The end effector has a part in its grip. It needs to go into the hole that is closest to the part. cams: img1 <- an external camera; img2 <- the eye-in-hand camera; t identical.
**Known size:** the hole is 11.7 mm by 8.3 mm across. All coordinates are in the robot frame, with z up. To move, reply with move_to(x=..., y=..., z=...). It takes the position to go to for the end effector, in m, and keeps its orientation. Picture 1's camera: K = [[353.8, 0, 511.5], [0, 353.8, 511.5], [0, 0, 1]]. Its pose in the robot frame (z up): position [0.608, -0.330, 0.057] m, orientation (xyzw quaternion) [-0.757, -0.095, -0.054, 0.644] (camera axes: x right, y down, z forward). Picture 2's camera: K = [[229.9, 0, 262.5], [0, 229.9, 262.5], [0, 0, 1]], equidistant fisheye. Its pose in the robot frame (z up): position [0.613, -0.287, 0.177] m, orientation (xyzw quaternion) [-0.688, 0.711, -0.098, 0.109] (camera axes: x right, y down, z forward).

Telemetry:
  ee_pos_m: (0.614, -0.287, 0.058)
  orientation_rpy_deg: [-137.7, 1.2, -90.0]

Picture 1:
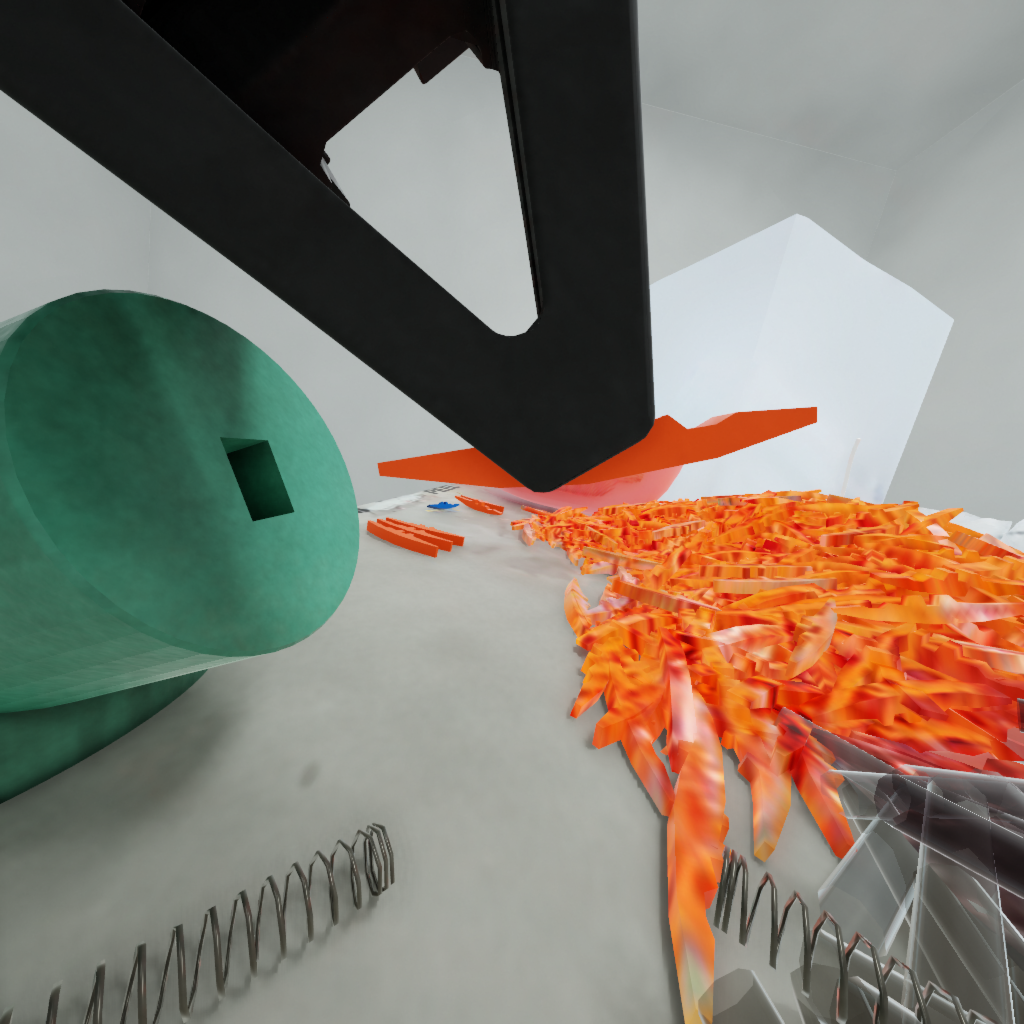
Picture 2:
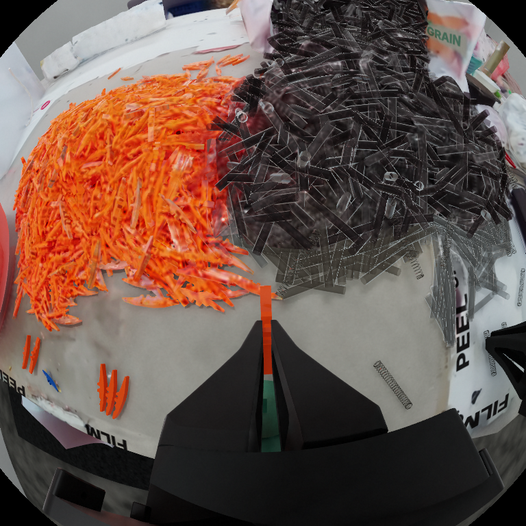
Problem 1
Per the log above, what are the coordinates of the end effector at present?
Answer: (0.614, -0.287, 0.058)
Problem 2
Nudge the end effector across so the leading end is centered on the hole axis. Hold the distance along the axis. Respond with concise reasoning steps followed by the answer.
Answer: Now at (0.614, -0.287, 0.058)
Move by (-0.002, 0.005, 0.004)
x: 0.614 - 0.002 = 0.612
y: -0.287 + 0.005 = -0.282
z: 0.058 + 0.004 = 0.062
Final answer: move_to(x=0.612, y=-0.282, z=0.062)
